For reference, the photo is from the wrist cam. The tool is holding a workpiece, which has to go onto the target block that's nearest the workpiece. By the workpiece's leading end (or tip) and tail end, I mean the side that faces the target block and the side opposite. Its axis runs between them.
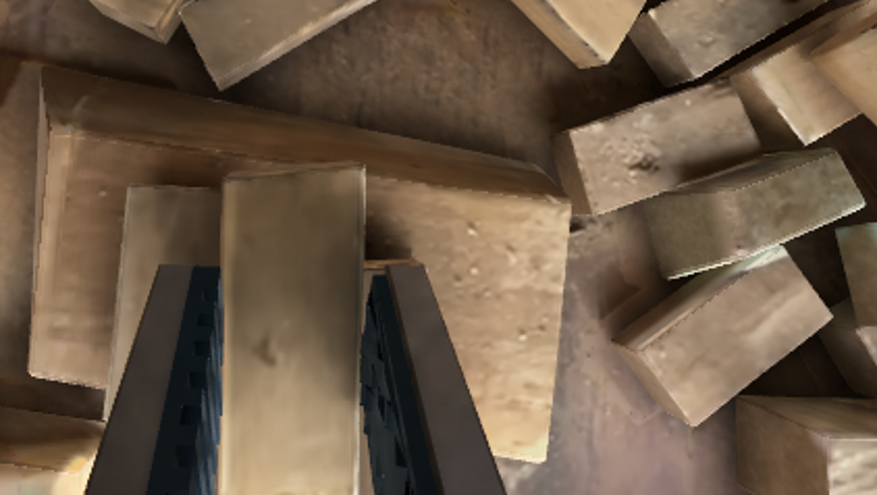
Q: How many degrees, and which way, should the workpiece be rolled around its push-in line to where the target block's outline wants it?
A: 1.7° clockwise.

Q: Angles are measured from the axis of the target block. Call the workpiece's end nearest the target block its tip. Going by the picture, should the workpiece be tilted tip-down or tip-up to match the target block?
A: tip-down

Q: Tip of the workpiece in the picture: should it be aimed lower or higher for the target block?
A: lower

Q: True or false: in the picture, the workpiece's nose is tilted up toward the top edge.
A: True

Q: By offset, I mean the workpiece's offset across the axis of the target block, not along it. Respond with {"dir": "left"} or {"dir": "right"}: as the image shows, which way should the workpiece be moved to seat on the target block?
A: {"dir": "left"}

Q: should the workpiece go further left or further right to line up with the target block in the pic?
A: further left

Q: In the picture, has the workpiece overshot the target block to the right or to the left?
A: It has overshot to the right.
